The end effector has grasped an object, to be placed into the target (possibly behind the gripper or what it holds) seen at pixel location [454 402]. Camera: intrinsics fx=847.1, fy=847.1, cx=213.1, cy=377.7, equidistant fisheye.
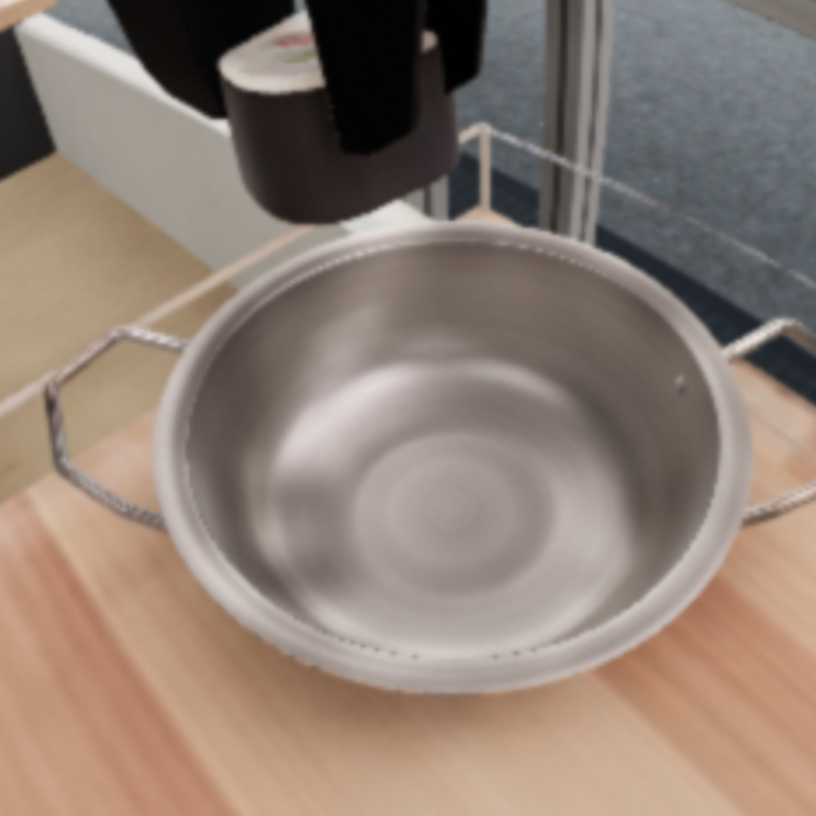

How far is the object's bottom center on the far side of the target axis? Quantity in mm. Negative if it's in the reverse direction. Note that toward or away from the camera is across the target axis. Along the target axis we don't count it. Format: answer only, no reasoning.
21.2
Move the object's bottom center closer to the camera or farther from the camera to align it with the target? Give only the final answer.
Closer
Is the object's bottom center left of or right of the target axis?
Left
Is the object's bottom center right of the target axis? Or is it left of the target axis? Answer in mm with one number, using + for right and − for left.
-13.3
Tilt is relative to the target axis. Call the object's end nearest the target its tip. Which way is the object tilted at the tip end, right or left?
Right
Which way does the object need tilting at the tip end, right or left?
Left
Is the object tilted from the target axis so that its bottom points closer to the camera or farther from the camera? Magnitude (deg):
Closer, 7°
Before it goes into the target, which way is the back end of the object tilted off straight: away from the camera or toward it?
The back end is tilted 7° away from the camera.
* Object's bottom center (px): (352, 171)
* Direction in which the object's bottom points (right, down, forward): [0.23, 0.76, 0.60]
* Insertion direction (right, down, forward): [0.20, 0.69, 0.70]
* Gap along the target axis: 29.5 mm
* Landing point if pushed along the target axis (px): (368, 315)
